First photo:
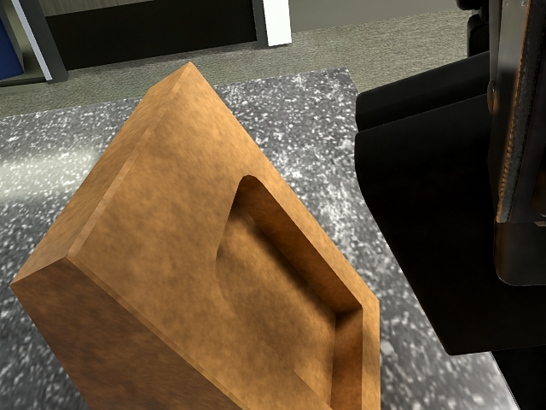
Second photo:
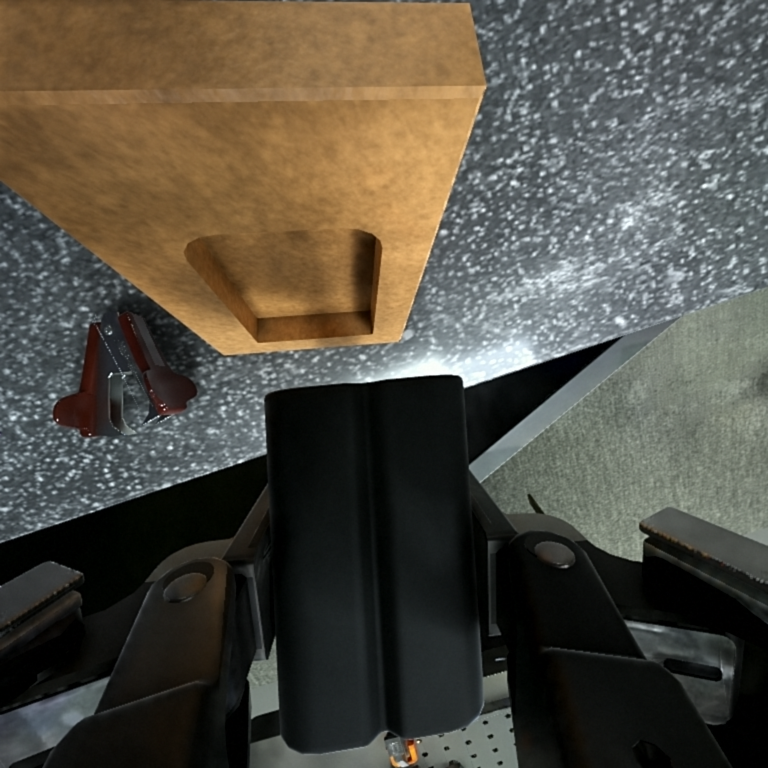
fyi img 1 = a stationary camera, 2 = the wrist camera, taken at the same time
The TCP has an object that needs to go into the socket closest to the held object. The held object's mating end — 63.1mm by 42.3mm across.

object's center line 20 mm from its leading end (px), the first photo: [478, 198]
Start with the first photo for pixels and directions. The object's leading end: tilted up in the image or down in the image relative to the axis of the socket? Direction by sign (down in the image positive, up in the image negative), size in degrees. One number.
-5
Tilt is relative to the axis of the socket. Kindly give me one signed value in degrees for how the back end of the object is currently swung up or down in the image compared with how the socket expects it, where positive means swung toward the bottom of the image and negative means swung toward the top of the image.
+5°
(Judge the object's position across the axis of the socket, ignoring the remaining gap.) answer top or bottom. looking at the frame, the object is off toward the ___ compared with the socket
top
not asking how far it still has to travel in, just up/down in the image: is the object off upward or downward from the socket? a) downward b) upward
b
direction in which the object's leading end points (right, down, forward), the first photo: [-0.87, 0.29, 0.40]
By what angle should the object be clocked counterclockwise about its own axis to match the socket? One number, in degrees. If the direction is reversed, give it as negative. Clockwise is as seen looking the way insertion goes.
-1
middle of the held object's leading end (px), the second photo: [363, 392]
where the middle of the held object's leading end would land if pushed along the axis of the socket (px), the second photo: [354, 297]
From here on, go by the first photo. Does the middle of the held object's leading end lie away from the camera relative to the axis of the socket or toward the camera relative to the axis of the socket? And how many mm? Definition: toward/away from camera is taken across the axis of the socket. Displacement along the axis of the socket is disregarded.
away, 11.3 mm
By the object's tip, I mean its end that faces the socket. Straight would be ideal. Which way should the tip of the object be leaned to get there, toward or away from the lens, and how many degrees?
Away from the lens, 4°
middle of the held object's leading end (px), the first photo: [400, 221]
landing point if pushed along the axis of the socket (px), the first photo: [307, 256]
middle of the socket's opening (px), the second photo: [303, 301]
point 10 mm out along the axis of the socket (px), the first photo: [335, 287]
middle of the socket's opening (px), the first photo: [302, 298]
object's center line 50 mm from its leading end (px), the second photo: [381, 579]
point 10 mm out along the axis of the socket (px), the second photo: [305, 333]
